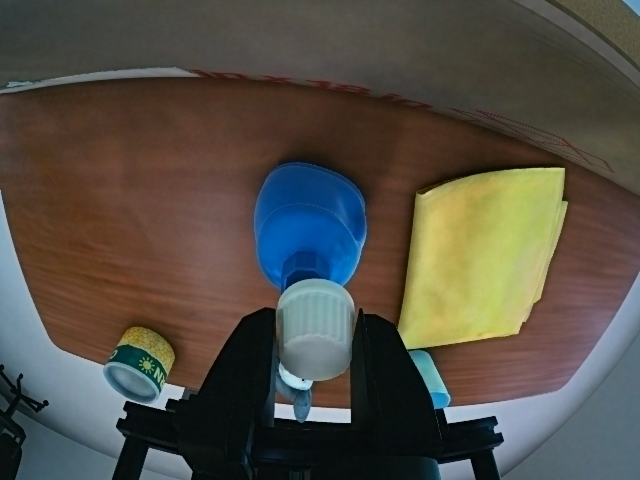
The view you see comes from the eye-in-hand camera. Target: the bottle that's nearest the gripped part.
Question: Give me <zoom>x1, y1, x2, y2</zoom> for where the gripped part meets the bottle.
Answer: <zoom>250, 220, 420, 390</zoom>
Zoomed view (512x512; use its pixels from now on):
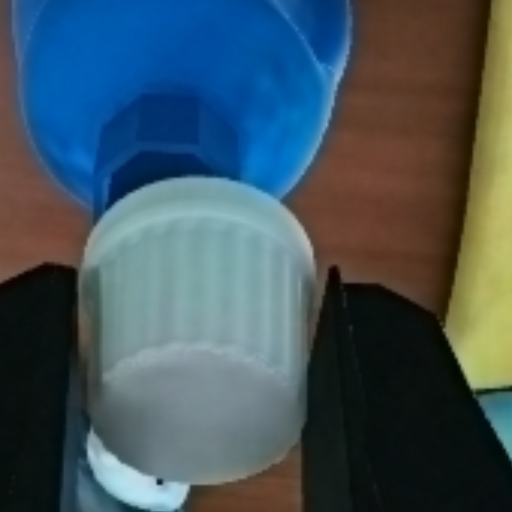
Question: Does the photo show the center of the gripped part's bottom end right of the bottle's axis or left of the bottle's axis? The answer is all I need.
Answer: right
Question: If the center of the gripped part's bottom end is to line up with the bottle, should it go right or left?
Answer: left
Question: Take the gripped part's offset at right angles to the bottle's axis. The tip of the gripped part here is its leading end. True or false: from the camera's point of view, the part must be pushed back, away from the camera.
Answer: True
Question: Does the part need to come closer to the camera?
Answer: No.
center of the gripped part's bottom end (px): [198, 266]
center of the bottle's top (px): [165, 205]
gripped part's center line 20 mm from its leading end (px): [197, 396]
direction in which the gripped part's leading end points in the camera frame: [0.00, -0.45, 0.89]
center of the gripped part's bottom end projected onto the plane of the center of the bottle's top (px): [199, 176]
